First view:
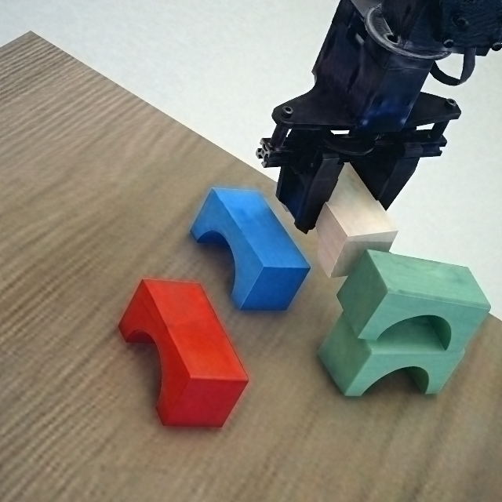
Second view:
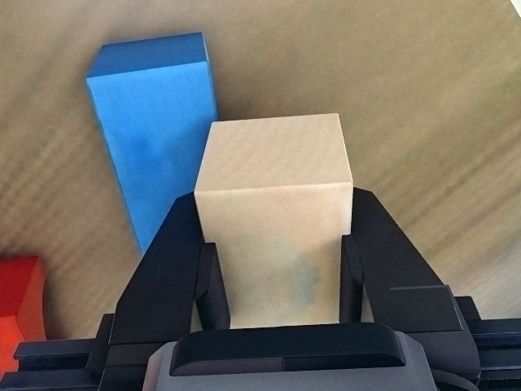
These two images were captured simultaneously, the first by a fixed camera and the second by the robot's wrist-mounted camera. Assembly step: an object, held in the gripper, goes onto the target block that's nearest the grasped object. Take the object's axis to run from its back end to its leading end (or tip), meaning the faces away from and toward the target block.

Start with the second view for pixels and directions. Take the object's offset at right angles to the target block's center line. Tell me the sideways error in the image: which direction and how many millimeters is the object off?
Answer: Right, 27.6 mm
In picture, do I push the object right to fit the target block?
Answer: No
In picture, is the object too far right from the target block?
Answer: Yes
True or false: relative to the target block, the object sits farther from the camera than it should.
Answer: True
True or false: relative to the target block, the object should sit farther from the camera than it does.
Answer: False
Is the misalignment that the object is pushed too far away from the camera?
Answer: Yes
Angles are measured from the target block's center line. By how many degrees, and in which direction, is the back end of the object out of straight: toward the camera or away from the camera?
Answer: 3°, away from the camera
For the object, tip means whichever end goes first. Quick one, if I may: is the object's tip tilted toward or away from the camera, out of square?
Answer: Toward
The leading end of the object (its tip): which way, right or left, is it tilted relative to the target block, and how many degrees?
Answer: Right, 11°
